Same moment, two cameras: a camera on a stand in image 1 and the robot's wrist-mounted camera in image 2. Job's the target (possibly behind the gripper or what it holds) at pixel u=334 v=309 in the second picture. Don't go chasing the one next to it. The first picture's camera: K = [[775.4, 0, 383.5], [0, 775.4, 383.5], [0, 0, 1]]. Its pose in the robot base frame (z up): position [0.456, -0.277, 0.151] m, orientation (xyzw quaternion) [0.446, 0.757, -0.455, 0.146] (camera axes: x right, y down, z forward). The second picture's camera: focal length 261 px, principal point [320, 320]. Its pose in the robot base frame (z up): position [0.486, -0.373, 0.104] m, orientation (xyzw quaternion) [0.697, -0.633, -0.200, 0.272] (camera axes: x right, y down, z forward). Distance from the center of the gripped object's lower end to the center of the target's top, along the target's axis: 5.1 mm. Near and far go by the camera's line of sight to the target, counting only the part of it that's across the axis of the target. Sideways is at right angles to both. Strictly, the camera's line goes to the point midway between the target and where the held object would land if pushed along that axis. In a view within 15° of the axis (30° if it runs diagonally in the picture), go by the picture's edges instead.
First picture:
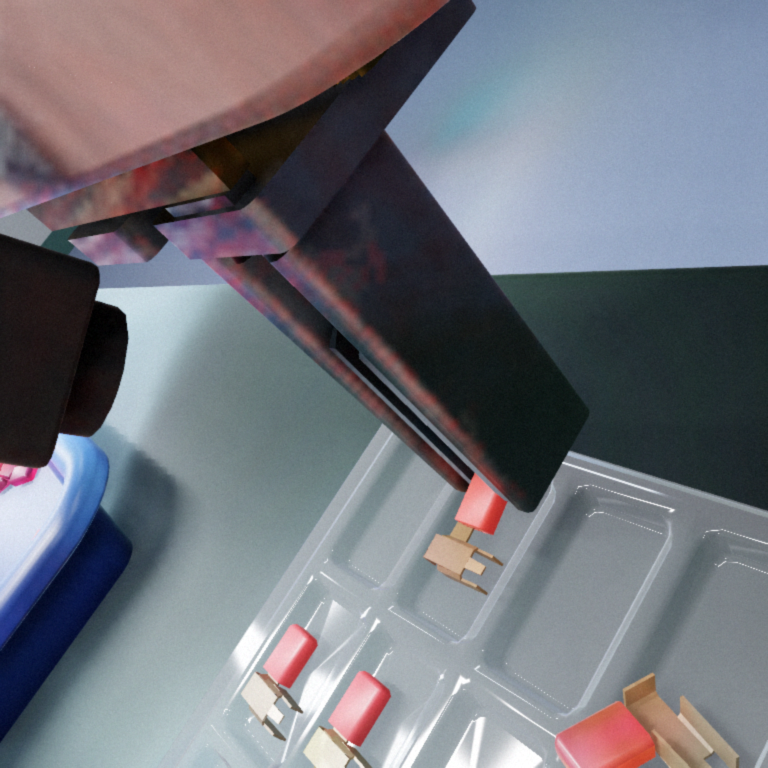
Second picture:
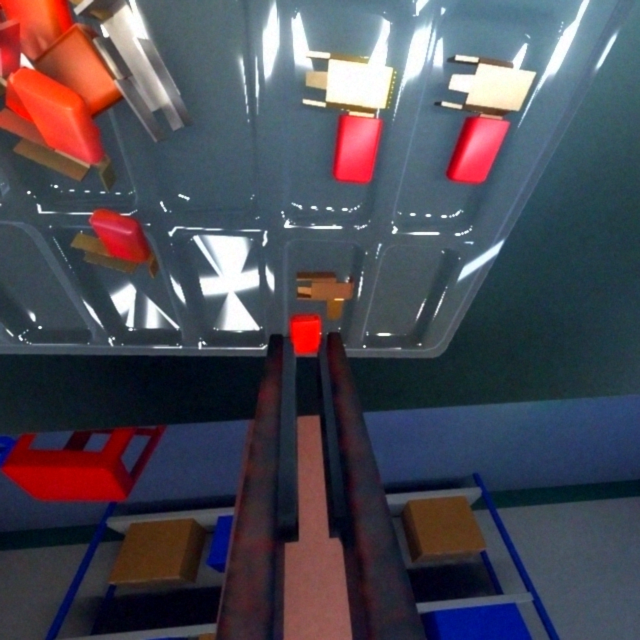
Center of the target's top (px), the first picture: [467, 521]
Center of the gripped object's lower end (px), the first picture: [492, 504]
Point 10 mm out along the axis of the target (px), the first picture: [437, 497]
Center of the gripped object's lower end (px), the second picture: [305, 330]
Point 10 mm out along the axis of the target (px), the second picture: [338, 331]
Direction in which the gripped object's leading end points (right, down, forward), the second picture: [-0.08, -0.53, 0.84]
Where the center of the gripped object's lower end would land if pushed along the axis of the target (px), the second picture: [305, 319]
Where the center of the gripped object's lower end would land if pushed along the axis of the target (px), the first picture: [507, 517]
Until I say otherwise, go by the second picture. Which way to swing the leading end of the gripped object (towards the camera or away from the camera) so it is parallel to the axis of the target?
Towards
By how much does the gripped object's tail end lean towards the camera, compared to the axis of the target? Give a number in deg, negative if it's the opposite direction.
7
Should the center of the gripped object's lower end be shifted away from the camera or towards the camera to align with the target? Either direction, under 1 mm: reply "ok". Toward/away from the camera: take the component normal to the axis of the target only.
Towards
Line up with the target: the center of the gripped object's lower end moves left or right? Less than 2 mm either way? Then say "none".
Right
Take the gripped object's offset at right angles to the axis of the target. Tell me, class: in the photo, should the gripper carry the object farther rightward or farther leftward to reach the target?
It should carry it farther rightward.
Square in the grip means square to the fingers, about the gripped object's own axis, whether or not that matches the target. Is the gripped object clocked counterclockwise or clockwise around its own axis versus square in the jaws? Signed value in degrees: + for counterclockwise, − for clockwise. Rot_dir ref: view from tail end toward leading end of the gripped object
0
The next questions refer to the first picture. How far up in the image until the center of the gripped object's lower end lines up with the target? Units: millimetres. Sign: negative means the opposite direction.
-5.6
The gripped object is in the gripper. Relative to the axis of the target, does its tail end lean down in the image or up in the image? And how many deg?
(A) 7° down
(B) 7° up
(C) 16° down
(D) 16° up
A
